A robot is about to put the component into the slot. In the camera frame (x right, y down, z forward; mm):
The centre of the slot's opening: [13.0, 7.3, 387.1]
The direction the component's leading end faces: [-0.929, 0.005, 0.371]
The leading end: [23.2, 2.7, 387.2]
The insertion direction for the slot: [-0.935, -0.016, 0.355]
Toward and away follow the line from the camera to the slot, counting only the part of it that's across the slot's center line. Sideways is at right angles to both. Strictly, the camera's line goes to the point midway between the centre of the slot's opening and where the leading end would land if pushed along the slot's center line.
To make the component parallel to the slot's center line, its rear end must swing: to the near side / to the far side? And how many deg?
far side, 1 degree
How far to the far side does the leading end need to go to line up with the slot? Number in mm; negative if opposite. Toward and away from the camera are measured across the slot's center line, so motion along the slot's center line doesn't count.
-3.6
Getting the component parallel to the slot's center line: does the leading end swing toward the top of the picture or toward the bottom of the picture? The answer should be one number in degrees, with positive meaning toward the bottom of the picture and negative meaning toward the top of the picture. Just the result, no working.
-1
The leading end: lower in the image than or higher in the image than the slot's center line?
higher
